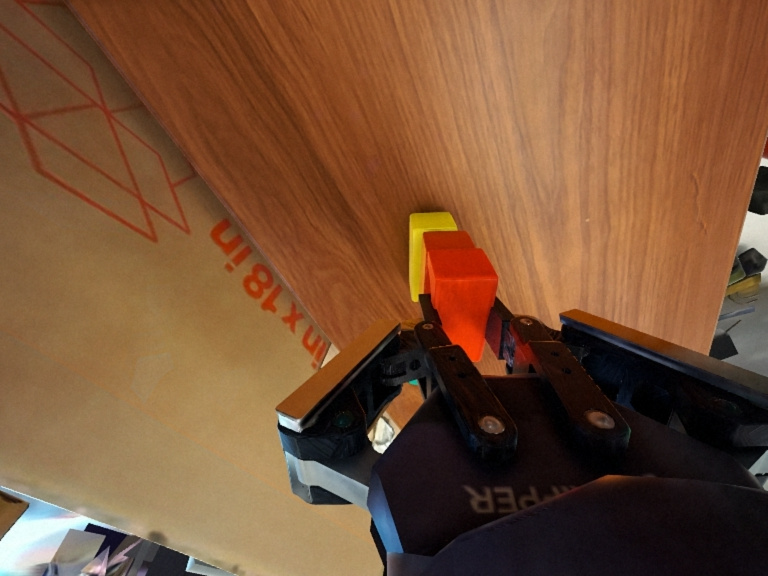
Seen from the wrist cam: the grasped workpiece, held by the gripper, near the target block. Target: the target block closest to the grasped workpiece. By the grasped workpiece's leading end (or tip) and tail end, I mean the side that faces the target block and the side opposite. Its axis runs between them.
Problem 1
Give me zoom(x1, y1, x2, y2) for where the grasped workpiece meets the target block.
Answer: zoom(390, 200, 580, 390)
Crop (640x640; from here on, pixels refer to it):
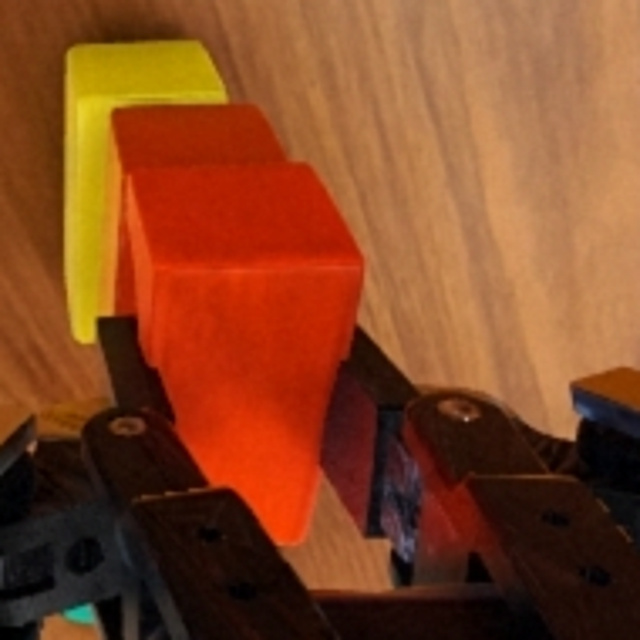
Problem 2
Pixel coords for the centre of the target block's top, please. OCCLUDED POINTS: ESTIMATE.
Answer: [191, 315]
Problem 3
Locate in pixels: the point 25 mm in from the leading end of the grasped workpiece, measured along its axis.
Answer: [232, 405]
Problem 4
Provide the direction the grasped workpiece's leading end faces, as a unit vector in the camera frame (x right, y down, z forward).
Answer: [0.00, -0.59, 0.81]
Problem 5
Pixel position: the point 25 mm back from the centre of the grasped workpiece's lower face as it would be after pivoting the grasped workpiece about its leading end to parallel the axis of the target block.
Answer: [231, 403]
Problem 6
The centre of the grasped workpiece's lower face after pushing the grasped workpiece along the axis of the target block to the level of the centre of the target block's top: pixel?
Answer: [200, 298]
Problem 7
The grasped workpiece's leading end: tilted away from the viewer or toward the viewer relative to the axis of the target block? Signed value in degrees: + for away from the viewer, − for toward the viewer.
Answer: -1
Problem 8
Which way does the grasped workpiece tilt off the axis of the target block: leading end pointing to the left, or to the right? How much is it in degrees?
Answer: 0°
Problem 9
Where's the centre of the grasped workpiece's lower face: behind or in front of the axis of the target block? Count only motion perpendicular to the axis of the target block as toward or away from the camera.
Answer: In front
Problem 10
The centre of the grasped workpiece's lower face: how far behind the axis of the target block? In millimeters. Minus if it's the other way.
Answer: -3.4
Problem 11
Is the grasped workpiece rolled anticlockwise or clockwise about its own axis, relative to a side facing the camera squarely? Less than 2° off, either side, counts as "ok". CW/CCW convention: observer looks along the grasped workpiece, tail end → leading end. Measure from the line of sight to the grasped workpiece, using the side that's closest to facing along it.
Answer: Clockwise
